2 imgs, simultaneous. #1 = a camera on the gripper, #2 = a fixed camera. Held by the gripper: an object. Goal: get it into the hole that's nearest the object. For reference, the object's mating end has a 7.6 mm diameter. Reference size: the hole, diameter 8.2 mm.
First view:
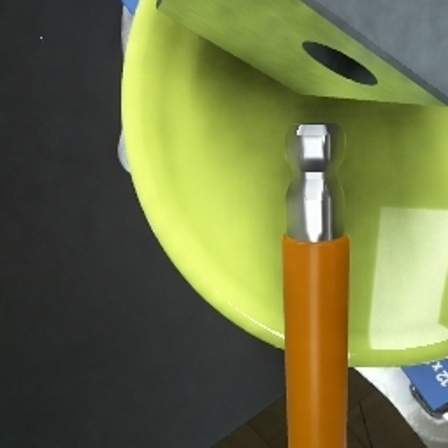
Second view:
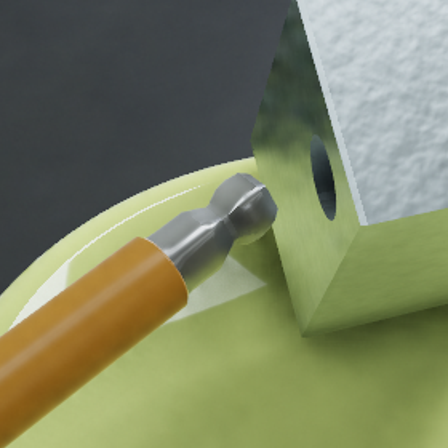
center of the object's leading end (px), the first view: (314, 122)
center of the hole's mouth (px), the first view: (340, 64)
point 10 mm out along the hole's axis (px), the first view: (296, 159)
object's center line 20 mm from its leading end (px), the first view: (315, 304)
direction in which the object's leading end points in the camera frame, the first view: [0.00, -0.94, -0.33]
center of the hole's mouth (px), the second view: (323, 177)
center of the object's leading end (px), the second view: (261, 194)
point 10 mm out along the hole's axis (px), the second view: (218, 199)
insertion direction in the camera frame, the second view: [0.93, -0.17, 0.32]
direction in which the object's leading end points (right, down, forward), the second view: [0.69, -0.51, 0.51]
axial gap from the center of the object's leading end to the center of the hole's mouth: 6 mm
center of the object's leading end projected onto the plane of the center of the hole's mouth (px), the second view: (323, 181)
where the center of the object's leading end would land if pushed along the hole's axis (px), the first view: (340, 66)

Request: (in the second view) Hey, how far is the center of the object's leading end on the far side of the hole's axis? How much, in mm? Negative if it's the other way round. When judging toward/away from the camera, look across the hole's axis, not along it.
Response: 0

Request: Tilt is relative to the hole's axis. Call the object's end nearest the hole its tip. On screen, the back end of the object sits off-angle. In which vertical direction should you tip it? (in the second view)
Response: Up

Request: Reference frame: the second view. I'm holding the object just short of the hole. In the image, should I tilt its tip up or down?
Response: Down

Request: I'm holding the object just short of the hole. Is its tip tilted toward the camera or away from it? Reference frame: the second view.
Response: Away from the camera.

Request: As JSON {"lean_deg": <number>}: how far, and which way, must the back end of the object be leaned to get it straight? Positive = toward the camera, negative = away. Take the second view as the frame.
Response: {"lean_deg": -13}

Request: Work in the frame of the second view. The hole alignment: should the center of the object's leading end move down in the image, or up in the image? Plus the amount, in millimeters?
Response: 0 mm

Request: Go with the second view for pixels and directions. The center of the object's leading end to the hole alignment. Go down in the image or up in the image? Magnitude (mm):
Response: 0 mm

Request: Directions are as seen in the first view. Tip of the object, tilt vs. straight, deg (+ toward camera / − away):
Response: 7°

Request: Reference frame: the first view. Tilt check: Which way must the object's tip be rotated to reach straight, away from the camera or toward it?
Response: The tip must be rotated 7° away from the camera.
